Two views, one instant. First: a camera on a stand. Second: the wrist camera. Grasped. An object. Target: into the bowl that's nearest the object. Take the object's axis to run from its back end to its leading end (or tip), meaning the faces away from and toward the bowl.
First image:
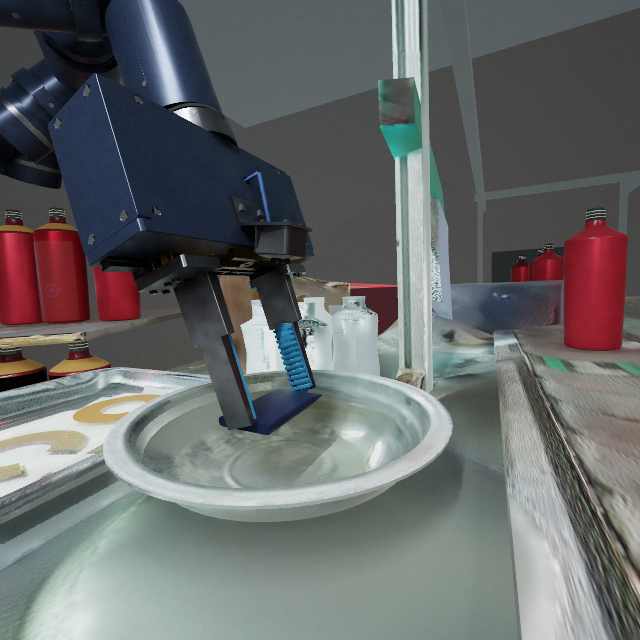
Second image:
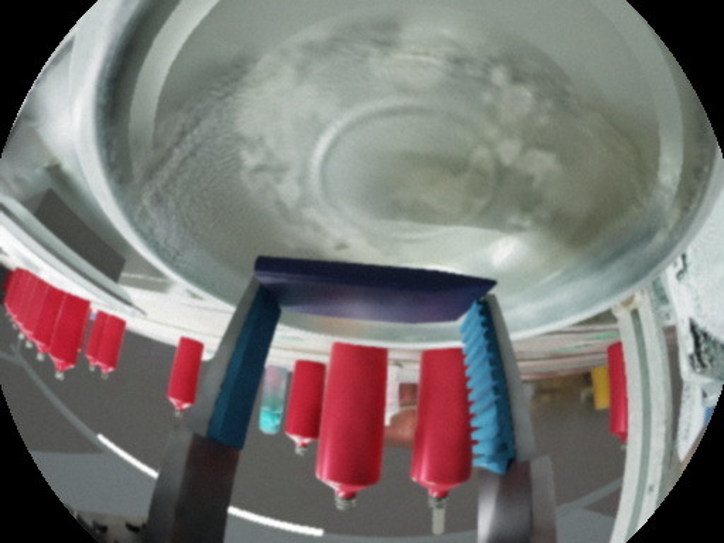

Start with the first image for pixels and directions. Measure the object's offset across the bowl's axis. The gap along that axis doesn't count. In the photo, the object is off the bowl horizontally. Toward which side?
The left side
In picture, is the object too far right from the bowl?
No
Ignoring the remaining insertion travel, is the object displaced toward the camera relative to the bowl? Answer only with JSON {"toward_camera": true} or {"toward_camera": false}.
{"toward_camera": true}
